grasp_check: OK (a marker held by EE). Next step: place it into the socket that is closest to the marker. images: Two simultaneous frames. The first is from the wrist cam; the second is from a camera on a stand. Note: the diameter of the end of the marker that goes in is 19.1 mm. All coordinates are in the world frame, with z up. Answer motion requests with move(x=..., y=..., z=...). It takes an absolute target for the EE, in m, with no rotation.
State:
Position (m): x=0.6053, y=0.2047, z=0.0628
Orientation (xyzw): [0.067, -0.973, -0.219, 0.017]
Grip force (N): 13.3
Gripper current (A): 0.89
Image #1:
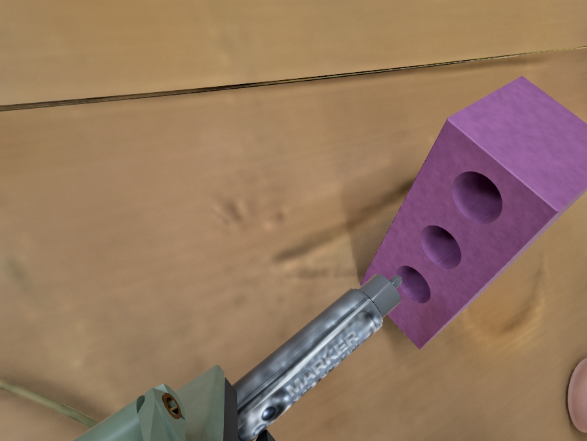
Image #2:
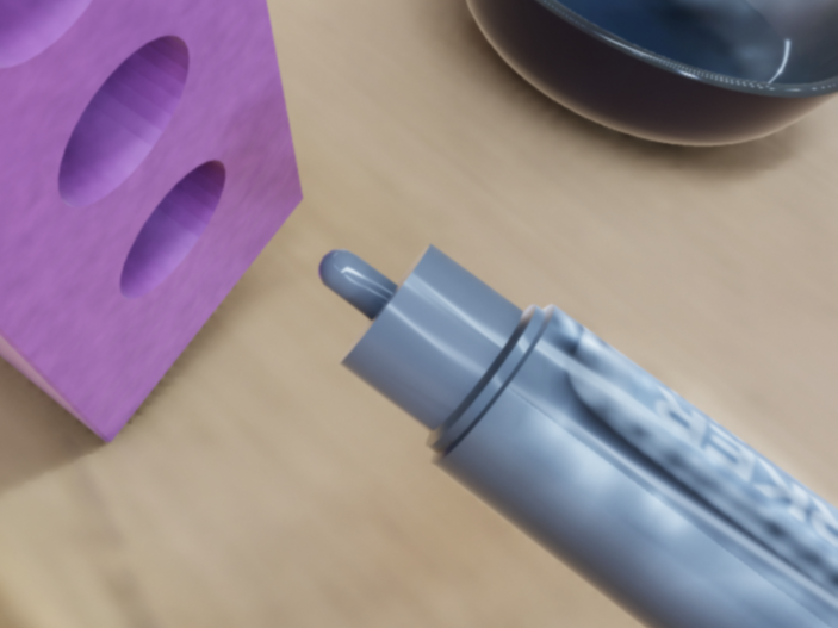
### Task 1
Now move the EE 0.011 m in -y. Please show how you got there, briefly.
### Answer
Now at x=0.6053, y=0.2047, z=0.0628
Move by x=0.0000, y=-0.0110, z=0.0000
x: 0.6053 + 0.0000 = 0.6053
y: 0.2047 - 0.0110 = 0.1937
z: 0.0628 + 0.0000 = 0.0628
=> move(x=0.6053, y=0.1937, z=0.0628)
